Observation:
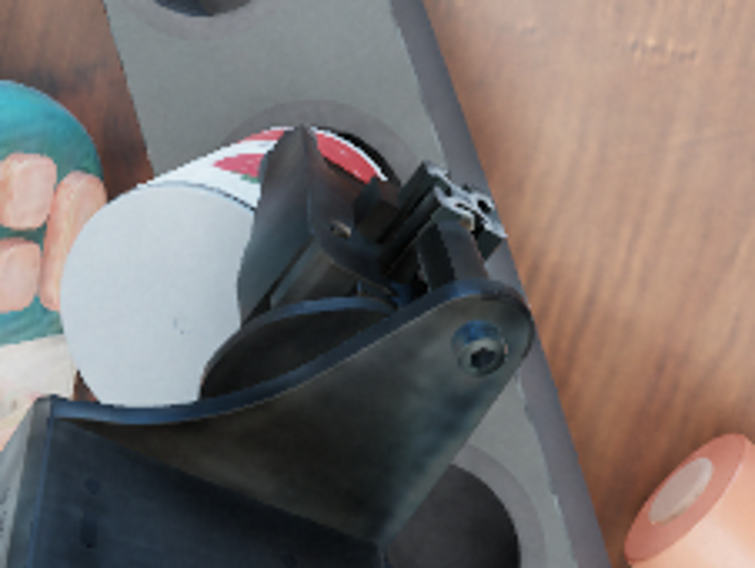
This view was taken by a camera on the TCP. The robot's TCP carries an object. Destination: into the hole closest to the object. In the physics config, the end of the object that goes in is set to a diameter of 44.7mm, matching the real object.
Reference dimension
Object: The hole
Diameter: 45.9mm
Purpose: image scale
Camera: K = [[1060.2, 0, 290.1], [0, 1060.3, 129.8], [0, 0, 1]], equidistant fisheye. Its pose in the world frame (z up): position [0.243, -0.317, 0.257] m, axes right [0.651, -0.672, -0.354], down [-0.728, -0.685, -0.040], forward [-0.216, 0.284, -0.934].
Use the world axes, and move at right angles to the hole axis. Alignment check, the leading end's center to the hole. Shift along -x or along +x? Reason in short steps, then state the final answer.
Move toward the bottom of the picture ≈ 0.2 mm, along [-0.60, -0.80, 0.00]
Move to the far side ≈ 2.0 mm, along [-0.80, 0.60, 0.00]
x: 0.2 × -0.6 + 2.0 × -0.8 = -1.7 mm
Answer: -x
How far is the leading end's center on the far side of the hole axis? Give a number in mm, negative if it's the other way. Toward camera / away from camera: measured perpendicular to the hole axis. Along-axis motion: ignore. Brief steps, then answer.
Leading end at (300, 231), hole at (309, 231)
Gap along the axis ≈ 11.0 mm
Pushed straight in, it lands at (318, 228)
Its miss has a component of 8.8 px to the near side
Scale that way ≈ 4.35 px/mm
Offset = 8.8 / 4.35 = 2.0 mm
Answer: -2.0
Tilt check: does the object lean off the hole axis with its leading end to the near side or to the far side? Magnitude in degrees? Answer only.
0°
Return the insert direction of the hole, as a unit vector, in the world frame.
[0.00, 0.00, -1.00]
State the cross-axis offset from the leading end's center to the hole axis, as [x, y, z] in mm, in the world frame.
[-1.8, 1.0, 0.0]
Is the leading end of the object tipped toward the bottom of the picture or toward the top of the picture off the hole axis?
up
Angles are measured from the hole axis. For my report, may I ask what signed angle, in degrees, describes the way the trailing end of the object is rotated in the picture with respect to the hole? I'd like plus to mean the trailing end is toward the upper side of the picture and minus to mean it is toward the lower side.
-12°
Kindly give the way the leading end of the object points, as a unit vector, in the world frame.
[0.12, 0.16, -0.98]
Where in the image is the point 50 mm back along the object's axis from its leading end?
(206, 306)
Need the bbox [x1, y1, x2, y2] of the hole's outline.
[214, 126, 411, 335]
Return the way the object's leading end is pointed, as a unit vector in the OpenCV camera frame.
[0.32, -0.16, 0.94]
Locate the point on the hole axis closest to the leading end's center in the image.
(291, 233)
